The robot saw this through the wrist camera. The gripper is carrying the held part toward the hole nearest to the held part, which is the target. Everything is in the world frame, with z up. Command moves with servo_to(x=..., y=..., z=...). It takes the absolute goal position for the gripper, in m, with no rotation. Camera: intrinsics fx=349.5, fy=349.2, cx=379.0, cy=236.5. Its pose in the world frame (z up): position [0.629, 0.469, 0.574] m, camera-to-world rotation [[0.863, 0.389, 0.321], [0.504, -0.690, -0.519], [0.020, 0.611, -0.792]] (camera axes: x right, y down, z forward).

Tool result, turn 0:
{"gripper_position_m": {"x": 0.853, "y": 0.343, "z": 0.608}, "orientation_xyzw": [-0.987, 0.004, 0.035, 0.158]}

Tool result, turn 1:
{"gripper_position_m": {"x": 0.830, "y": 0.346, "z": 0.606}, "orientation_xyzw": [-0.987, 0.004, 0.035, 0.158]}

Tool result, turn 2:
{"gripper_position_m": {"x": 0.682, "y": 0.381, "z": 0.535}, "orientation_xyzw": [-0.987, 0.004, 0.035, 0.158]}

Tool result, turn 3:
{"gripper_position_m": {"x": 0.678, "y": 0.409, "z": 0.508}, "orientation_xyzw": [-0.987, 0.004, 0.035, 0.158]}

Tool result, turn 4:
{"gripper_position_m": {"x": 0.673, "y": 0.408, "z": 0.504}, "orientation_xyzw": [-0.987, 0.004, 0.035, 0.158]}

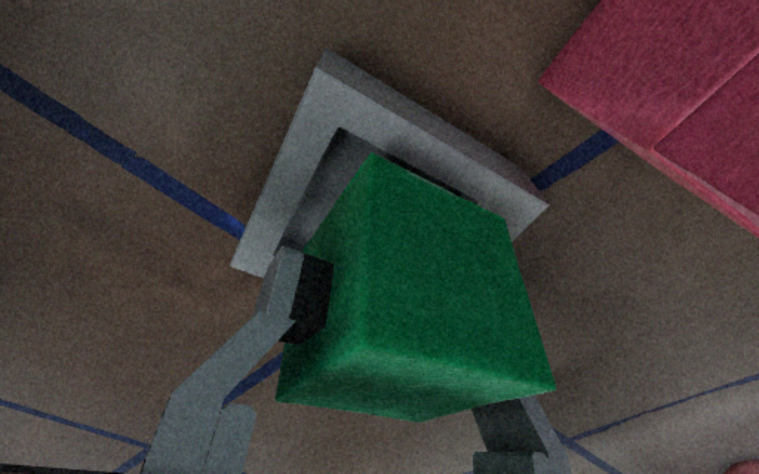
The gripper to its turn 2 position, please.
servo_to(x=0.682, y=0.381, z=0.535)

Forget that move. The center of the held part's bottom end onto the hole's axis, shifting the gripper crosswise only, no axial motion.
servo_to(x=0.667, y=0.401, z=0.504)

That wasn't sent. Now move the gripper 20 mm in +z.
servo_to(x=0.673, y=0.408, z=0.524)
